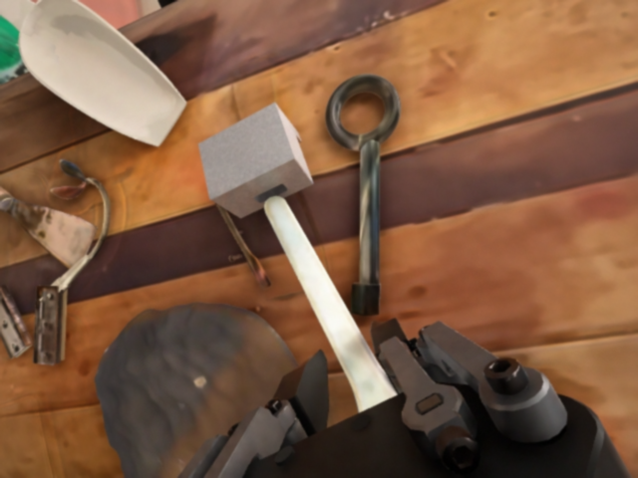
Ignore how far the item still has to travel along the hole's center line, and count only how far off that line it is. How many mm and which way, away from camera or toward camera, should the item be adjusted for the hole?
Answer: 2 mm away from the camera.
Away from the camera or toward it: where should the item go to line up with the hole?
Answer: Away from it
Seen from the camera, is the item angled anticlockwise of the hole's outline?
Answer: No
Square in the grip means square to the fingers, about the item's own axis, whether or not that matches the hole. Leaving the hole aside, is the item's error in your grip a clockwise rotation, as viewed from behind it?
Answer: Yes
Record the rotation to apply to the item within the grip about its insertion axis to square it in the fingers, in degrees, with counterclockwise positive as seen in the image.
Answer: +16°
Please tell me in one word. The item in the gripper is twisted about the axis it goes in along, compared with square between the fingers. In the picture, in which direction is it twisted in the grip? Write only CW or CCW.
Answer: CW
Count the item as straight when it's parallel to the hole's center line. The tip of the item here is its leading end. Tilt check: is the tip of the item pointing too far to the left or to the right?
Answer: left
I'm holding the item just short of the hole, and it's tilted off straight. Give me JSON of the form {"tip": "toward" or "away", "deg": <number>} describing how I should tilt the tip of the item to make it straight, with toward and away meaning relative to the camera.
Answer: {"tip": "away", "deg": 9}
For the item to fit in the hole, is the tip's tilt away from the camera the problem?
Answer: No
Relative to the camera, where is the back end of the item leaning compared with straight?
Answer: Away from the camera
